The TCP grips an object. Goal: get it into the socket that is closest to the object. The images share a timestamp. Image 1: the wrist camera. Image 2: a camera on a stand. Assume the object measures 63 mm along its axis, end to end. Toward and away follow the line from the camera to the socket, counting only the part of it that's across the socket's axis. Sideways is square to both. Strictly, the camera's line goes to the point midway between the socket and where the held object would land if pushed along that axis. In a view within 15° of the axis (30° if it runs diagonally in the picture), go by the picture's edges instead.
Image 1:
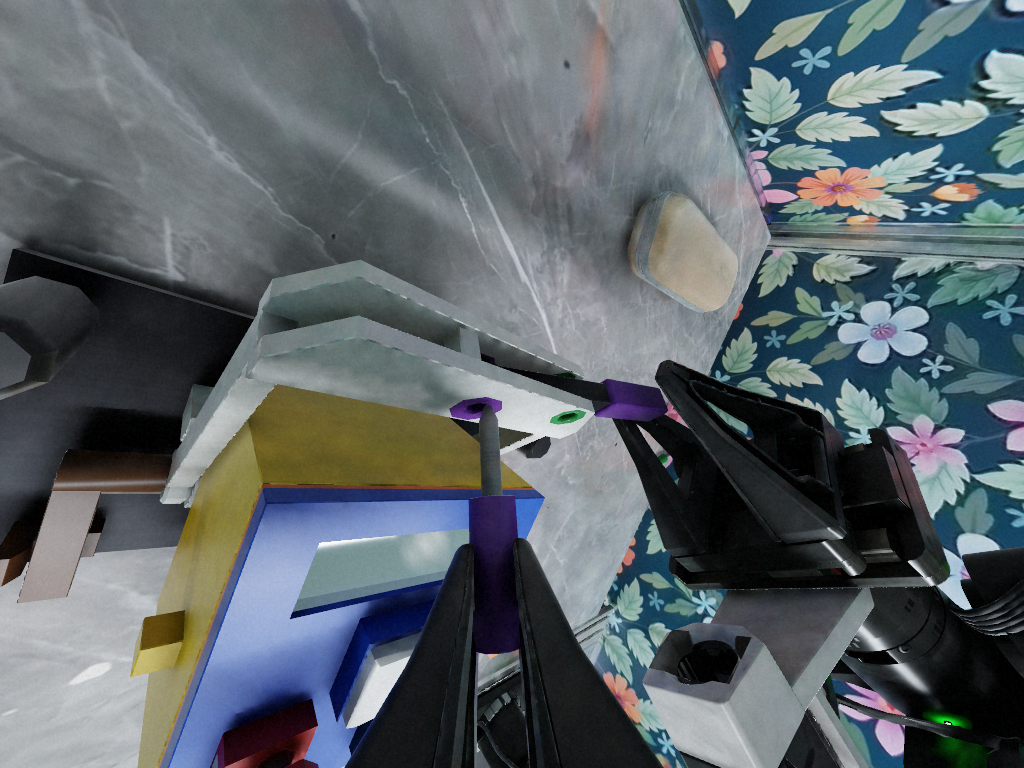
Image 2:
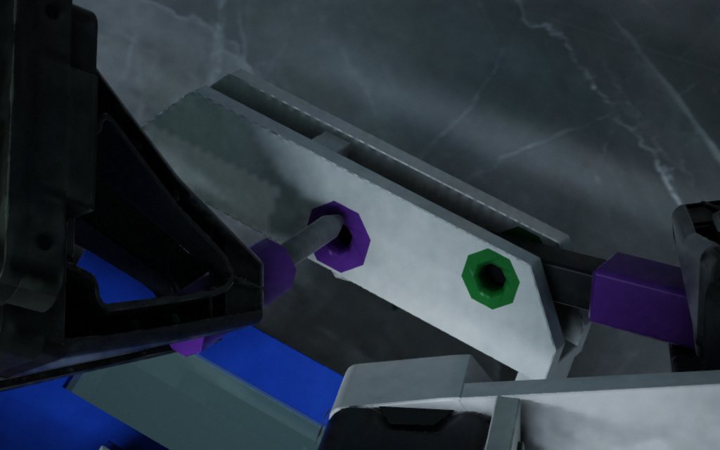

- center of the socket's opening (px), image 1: (476, 409)
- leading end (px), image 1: (487, 405)
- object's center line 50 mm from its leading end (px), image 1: (496, 585)
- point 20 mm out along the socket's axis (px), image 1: (484, 469)
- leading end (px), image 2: (340, 219)
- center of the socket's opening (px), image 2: (337, 236)
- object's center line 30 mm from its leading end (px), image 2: (267, 268)
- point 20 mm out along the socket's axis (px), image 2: (294, 264)
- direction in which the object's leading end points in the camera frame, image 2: [0.55, -0.38, 0.75]
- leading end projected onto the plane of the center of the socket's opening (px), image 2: (342, 217)
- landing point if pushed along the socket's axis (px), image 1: (487, 402)

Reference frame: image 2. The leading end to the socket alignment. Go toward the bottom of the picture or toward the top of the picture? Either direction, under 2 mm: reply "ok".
down

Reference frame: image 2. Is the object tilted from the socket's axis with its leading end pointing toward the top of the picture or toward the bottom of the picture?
up

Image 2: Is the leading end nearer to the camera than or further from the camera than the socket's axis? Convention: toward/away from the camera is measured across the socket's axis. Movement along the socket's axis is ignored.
nearer

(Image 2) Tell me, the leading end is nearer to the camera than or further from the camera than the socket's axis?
nearer

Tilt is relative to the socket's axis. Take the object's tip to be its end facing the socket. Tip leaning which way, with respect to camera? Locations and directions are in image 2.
Toward the camera.

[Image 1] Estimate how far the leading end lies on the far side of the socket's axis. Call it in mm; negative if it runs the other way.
-4

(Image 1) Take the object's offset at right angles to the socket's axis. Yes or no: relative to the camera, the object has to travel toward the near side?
No
